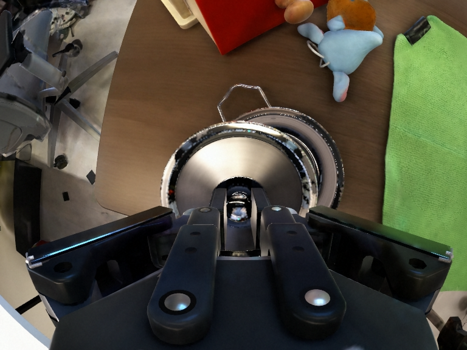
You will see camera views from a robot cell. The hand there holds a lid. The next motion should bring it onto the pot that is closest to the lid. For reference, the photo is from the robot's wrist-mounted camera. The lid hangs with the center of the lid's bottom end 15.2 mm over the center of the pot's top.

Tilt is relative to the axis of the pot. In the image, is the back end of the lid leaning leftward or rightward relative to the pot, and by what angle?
Rightward, 7°

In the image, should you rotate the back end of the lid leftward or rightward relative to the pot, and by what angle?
Leftward, 7°

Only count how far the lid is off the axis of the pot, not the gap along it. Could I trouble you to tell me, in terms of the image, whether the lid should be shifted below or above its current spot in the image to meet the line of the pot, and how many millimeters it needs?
Above, 11 mm

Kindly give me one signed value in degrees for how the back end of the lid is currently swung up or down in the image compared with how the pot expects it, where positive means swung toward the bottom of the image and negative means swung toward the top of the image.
+16°

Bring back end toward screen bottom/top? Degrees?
Toward screen top, 16°

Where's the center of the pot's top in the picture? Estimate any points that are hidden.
(273, 180)

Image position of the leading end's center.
(239, 200)

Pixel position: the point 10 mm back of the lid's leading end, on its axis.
(239, 208)

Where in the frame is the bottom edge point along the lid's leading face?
(238, 253)

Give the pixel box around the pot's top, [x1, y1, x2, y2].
[201, 106, 344, 250]

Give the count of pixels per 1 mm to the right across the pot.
1.5

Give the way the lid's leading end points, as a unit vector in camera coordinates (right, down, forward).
[0.01, -0.35, 0.94]

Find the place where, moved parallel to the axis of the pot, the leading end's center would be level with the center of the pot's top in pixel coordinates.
(241, 196)
